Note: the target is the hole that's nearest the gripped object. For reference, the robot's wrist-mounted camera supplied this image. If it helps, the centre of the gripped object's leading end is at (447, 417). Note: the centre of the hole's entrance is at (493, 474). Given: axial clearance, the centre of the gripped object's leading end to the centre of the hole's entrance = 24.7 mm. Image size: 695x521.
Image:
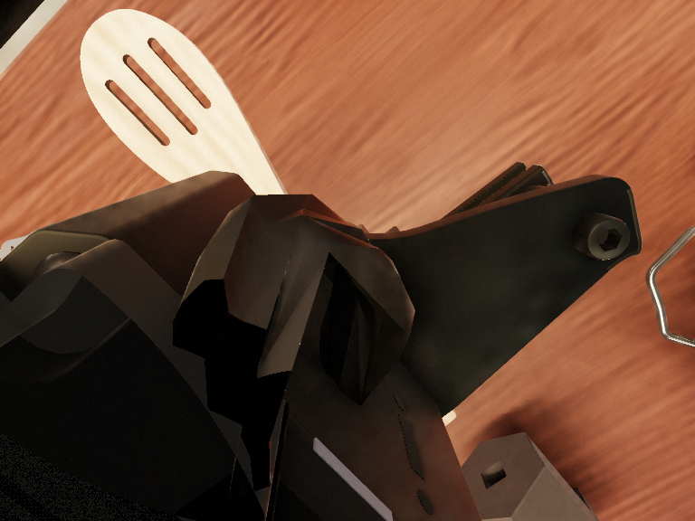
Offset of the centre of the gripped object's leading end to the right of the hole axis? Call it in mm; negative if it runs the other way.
1

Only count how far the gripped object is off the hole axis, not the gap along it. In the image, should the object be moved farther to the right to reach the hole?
No

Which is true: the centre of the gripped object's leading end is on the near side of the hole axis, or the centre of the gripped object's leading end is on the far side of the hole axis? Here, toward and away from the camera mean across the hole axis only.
Near side

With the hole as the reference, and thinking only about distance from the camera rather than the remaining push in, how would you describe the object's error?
Closer to the camera than the target

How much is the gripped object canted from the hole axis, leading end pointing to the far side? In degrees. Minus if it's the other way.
8

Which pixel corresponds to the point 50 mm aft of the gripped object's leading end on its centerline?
(345, 303)

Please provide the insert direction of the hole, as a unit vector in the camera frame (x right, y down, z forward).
[0.64, 0.76, 0.08]

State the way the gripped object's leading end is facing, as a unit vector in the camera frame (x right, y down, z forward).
[0.64, 0.74, 0.21]

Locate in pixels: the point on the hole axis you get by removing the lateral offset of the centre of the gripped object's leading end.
(444, 418)

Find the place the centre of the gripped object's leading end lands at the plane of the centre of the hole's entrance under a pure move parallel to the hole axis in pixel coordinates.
(496, 474)
